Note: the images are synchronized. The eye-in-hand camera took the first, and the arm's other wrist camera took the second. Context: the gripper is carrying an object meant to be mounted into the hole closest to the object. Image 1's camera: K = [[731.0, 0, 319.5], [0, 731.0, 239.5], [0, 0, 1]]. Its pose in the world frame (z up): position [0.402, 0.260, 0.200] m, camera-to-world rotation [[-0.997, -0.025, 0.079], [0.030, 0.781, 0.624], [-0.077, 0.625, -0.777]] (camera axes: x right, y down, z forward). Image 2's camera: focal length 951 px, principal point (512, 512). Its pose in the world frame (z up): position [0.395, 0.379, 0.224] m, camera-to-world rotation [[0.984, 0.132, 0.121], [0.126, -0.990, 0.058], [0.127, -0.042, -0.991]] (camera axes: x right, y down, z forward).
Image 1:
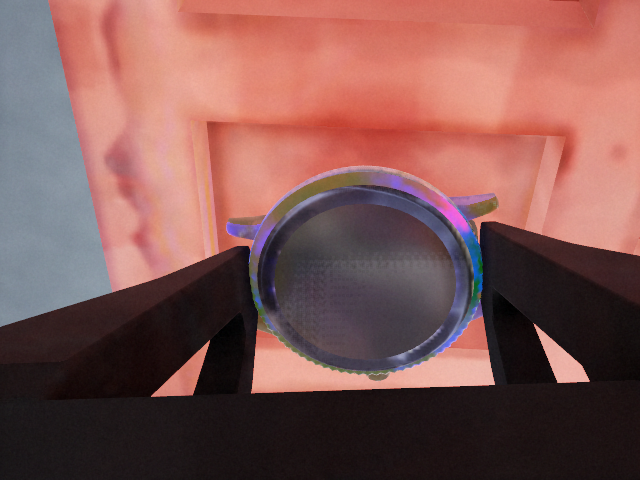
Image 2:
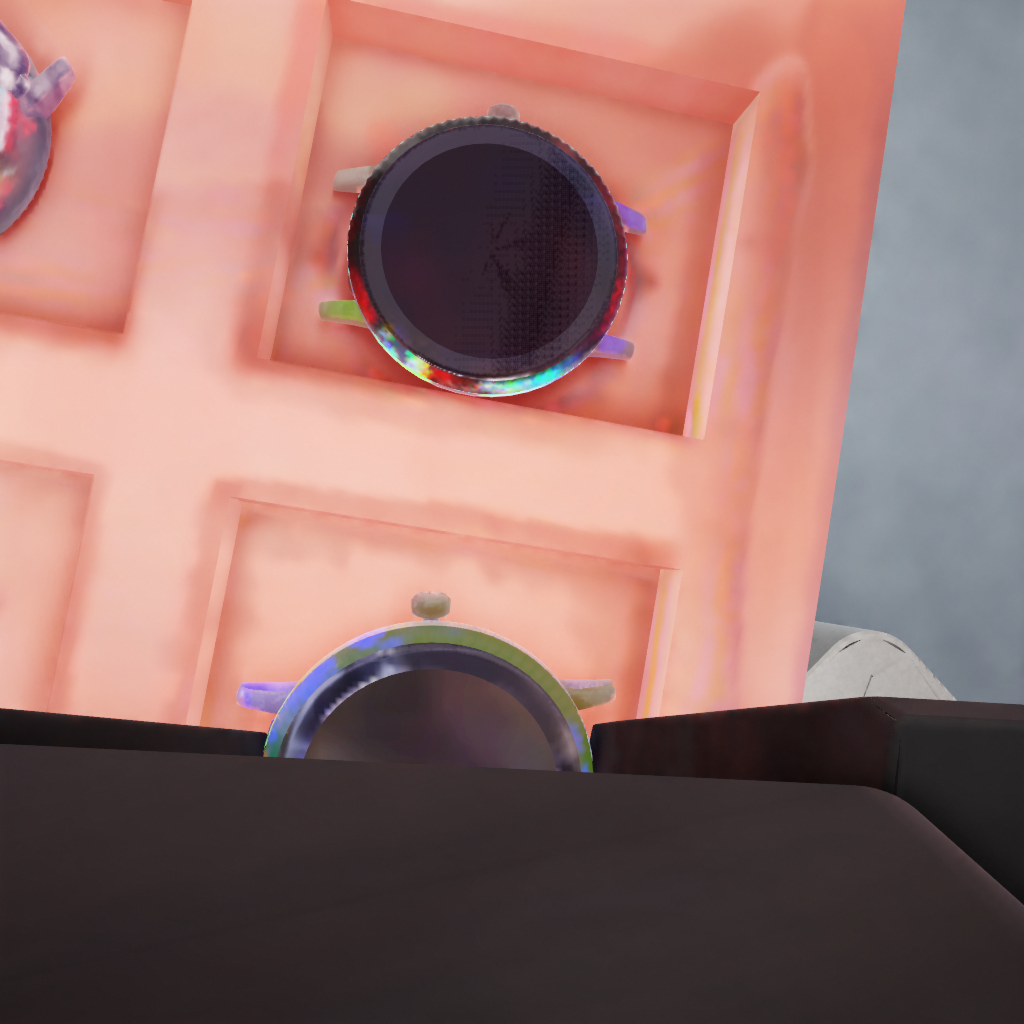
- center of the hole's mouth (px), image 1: (366, 247)
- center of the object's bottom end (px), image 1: (365, 256)
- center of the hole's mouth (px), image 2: (429, 723)
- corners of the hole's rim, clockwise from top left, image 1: (186, 118), (567, 134), (512, 352), (213, 334)
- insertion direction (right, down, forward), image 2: [-0.13, 0.04, 0.99]
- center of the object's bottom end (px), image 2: (428, 758)
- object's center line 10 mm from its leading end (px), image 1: (364, 283)
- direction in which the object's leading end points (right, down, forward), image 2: [-0.10, -0.15, 0.98]
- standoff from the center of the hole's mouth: 6.9 mm

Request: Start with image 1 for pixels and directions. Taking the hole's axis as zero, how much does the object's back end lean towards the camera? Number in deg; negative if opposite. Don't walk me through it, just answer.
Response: 11.1
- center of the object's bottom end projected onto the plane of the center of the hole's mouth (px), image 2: (426, 748)
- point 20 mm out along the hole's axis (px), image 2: (435, 752)
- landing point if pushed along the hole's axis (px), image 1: (366, 234)

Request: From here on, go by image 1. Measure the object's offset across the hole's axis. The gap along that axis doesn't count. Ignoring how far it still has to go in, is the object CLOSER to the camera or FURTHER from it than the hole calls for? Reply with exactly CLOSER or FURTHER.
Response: CLOSER

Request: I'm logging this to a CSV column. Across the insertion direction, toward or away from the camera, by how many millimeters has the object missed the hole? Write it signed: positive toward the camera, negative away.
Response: 3.5
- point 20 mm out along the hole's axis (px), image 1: (364, 317)
